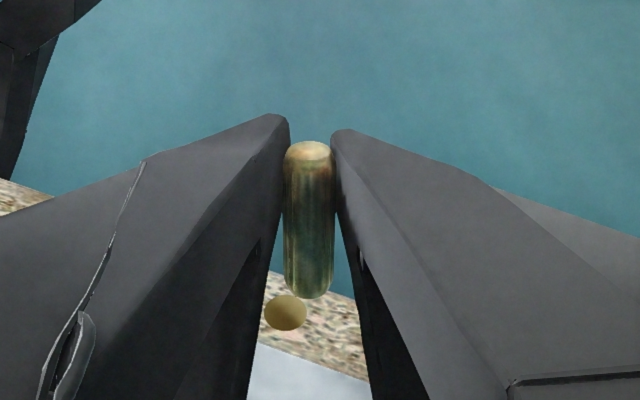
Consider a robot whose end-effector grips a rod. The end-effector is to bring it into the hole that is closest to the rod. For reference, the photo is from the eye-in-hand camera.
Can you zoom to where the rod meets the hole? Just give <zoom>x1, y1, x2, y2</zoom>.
<zoom>140, 30, 510, 400</zoom>
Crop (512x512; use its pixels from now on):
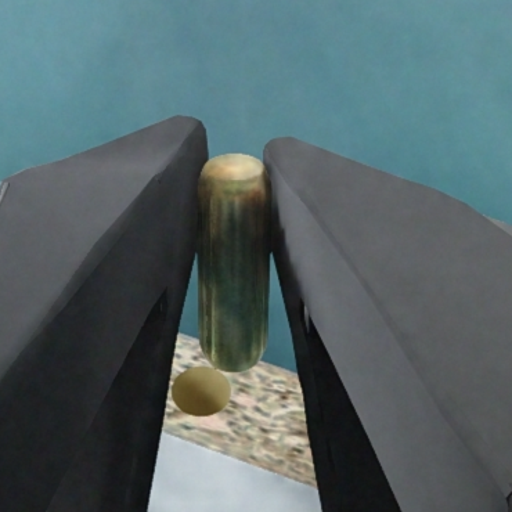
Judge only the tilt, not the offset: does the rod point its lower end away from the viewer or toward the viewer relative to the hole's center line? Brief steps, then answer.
If it were straight, the rod would be seen about 36° from end-on
It's seen about 51° from end-on
Its back end leans 51 - 36 = 15° away from the viewer, so its lower end points toward the viewer
So: toward
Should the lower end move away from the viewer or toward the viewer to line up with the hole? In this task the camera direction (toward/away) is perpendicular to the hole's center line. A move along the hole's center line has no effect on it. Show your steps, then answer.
Lower end at (233, 357), hole at (201, 391)
Gap along the axis ≈ 19.6 mm
Pushed straight in, it lands at (230, 447)
Its miss has a component of 55.8 px toward the viewer
Scale that way ≈ 6.52 px/mm
Offset = 55.8 / 6.52 = 8.6 mm
So: away
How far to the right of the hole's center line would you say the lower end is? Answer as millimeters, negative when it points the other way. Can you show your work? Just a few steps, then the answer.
Lower end at (233, 357), hole at (201, 391)
Gap along the axis ≈ 19.6 mm
Pushed straight in, it lands at (230, 447)
Its miss has a component of 29.8 px to the right
Scale that way ≈ 7.6 px/mm
Offset = 29.8 / 7.6 = 3.9 mm
So: 3.9
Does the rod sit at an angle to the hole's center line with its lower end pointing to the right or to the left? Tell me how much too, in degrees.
1° right
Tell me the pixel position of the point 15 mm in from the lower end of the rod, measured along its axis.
(233, 246)
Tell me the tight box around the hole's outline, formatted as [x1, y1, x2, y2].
[170, 366, 231, 417]
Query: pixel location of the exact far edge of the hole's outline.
(201, 366)
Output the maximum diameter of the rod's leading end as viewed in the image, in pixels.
63
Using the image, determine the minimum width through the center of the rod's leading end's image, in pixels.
39
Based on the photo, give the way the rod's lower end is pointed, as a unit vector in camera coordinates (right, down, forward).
[-0.01, 0.85, 0.53]
